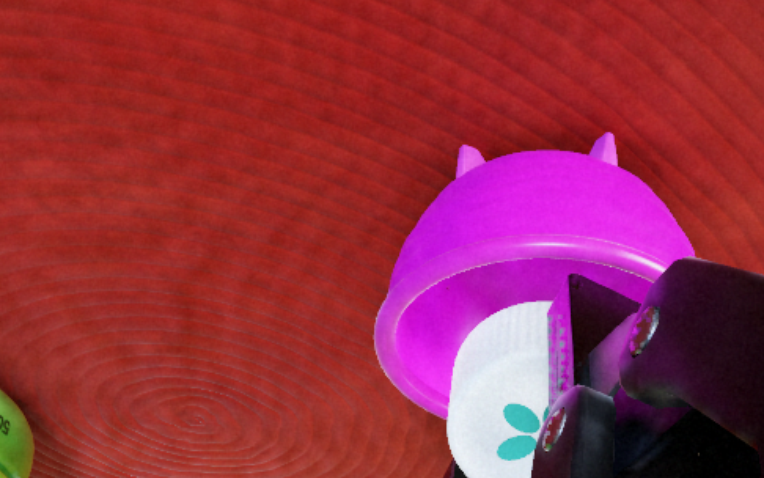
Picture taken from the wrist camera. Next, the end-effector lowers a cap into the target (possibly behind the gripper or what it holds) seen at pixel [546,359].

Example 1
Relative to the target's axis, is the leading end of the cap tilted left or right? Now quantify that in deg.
1° left
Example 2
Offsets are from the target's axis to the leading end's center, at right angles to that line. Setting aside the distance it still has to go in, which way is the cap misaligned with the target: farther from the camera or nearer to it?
Nearer
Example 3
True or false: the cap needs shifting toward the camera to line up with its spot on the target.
False
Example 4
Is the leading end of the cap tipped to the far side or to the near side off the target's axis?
Far side
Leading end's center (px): [544, 378]
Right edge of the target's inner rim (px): [701, 361]
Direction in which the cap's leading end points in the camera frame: [-0.02, -0.54, 0.84]
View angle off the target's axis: 56°
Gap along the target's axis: 8.0 mm
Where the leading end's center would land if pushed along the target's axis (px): [544, 338]
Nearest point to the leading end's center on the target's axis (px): [546, 398]
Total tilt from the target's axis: 24°
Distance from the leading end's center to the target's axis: 6.3 mm
